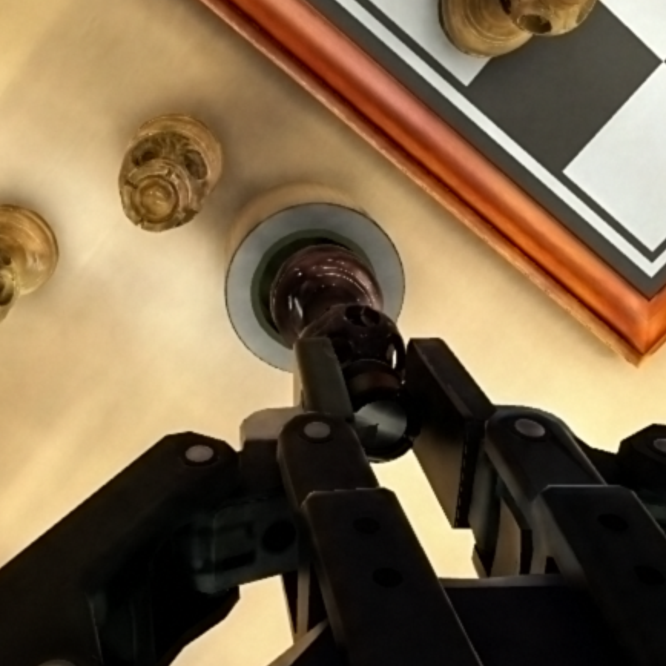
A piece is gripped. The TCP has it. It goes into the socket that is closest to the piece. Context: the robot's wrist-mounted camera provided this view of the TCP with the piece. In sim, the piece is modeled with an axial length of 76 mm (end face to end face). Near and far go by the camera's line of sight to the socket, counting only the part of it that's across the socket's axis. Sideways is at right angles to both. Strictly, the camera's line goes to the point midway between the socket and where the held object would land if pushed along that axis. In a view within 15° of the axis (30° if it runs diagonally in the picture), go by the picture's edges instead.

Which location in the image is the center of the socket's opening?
[314, 292]
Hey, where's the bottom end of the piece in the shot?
[324, 297]
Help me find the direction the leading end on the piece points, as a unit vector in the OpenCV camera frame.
[-0.02, -0.33, 0.94]
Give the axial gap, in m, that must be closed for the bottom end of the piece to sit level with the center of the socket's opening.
0.0064 m
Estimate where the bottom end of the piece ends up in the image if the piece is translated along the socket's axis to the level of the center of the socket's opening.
[321, 290]
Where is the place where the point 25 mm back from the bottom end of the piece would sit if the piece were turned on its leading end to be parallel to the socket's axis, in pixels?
[336, 326]
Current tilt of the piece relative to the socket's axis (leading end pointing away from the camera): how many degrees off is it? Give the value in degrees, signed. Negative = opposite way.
-1
